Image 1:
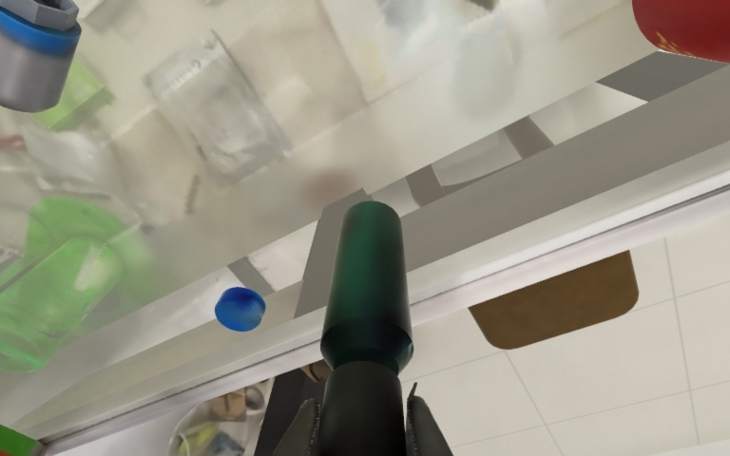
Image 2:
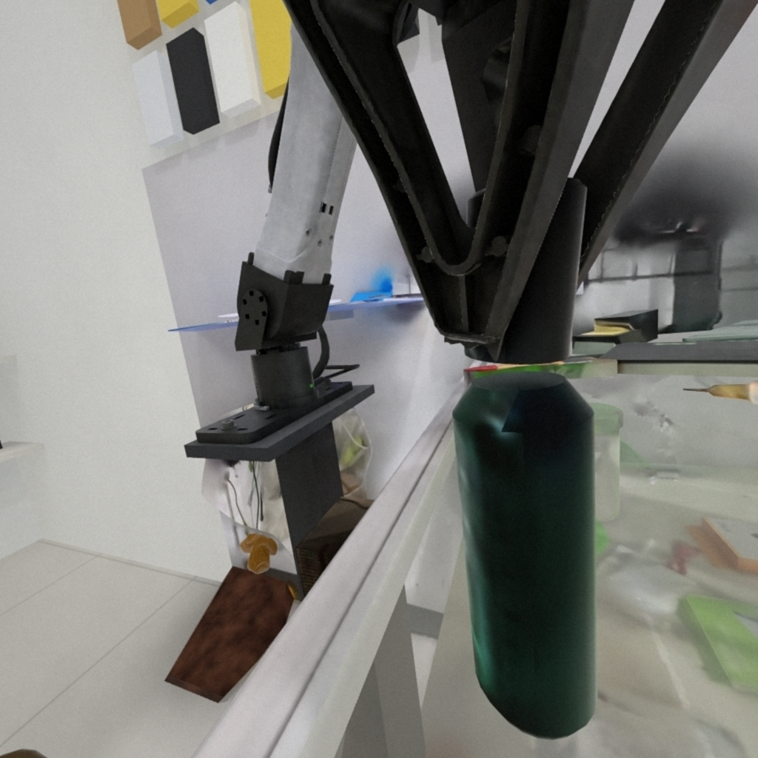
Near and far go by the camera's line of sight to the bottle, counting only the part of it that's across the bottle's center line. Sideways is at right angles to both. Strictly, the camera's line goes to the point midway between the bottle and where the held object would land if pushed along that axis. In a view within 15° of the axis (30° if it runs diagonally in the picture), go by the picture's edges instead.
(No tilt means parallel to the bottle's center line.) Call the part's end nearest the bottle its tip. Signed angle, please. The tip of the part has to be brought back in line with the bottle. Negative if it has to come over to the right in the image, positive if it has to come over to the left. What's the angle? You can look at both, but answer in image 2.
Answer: -6°
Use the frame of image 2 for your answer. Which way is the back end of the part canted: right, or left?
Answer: It's canted right.
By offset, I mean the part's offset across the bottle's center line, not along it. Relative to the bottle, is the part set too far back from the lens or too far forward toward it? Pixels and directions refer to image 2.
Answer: Too far back from the lens, 0.6 mm.
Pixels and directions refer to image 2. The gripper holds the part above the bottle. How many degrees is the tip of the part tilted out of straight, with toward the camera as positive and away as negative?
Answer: -4°
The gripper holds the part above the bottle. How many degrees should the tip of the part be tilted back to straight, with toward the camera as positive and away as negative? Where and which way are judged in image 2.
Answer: +4°
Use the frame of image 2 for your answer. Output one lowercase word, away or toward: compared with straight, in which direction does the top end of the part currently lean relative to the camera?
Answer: toward
